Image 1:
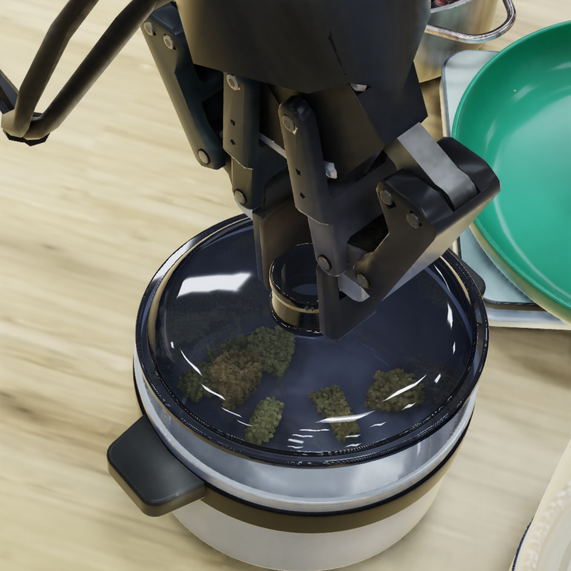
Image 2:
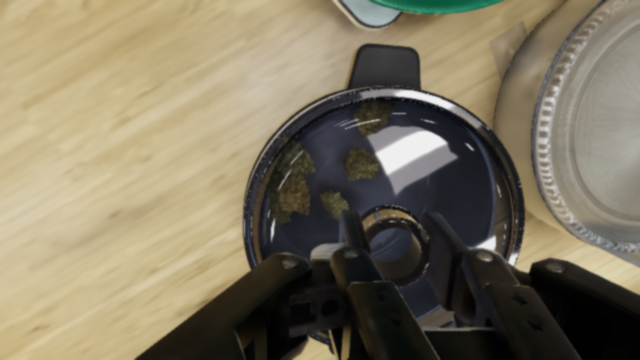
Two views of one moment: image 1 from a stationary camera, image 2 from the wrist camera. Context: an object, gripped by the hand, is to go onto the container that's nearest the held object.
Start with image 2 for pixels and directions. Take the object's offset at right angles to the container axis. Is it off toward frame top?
Yes
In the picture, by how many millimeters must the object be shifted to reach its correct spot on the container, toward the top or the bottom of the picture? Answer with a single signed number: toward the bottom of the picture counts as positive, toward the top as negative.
+0.8 mm
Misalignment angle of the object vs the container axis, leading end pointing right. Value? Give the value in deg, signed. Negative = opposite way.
+8
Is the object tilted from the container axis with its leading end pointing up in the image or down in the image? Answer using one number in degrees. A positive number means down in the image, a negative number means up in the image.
+1
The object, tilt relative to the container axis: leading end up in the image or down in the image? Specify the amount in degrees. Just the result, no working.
Down, 1°
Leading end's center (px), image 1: (311, 328)
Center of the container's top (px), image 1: (307, 351)
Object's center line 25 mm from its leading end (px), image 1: (312, 278)
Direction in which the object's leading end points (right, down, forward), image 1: [0.01, 0.70, 0.72]
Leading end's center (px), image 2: (382, 228)
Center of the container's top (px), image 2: (375, 220)
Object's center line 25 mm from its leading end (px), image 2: (392, 251)
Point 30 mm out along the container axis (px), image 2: (395, 245)
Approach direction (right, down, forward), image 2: [-0.14, -0.25, 0.96]
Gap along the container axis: 0.0133 m
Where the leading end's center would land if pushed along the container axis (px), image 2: (374, 218)
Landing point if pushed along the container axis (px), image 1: (308, 349)
